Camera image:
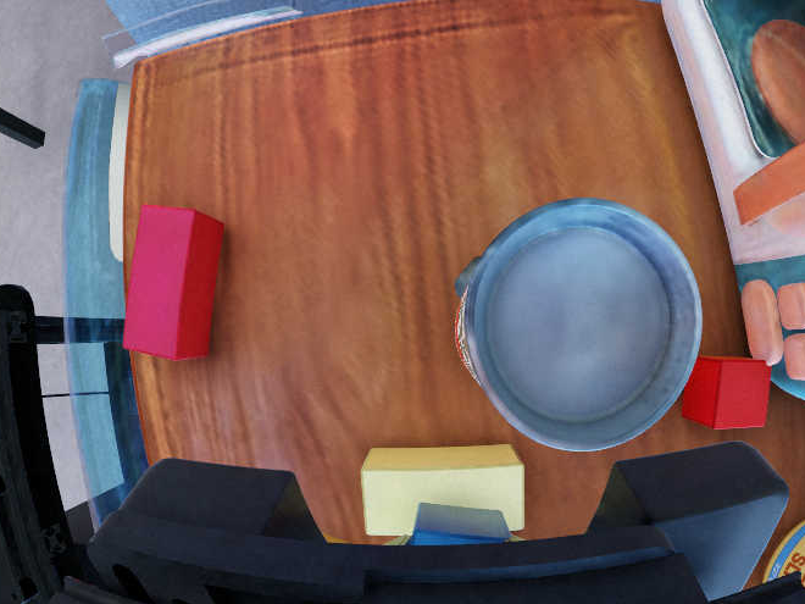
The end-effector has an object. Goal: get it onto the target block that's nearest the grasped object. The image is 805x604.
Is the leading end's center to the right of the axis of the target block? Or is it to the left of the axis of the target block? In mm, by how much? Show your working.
Leading end at (455, 544), target block at (443, 502)
Gap along the axis ≈ 14.5 mm
Pushed straight on, it lands at (453, 527)
Its miss has a component of 8.4 px to the right
Scale that way ≈ 2.67 px/mm
Offset = 8.4 / 2.67 = 3.1 mm
Answer: right, 3.1 mm

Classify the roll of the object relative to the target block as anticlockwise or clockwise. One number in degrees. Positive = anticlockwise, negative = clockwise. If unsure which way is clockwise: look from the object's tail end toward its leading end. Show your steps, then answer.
Across its leading end, its midline runs from (413, 539) to (497, 547)
Matched to the target block, that would run from (413, 544) to (497, 542)
So it's rolled about 9° clockwise
Answer: -9

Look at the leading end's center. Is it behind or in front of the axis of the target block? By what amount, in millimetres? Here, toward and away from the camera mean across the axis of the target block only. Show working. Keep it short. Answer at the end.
Leading end at (455, 544), target block at (443, 502)
Gap along the axis ≈ 14.5 mm
Pushed straight on, it lands at (453, 527)
Its miss has a component of 25.4 px away from the viewer
Scale that way ≈ 2.33 px/mm
Offset = 25.4 / 2.33 = 10.9 mm
Answer: behind, 10.9 mm

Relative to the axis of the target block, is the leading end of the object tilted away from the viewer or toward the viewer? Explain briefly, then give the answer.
Leading end at (455, 544)
10 mm back along its center line: (456, 555)
If it were straight, that would be at (456, 557)
The difference has a component of 1.9 px toward the viewer
At about 2.49 px/mm, that's 1.9 / 2.49 = 0.8 mm
Its tail end leans asin(0.8 / 10) = 5° that way, so its leading end points away from the viewer
Answer: away
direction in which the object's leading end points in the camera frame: [-0.03, 0.21, 0.98]
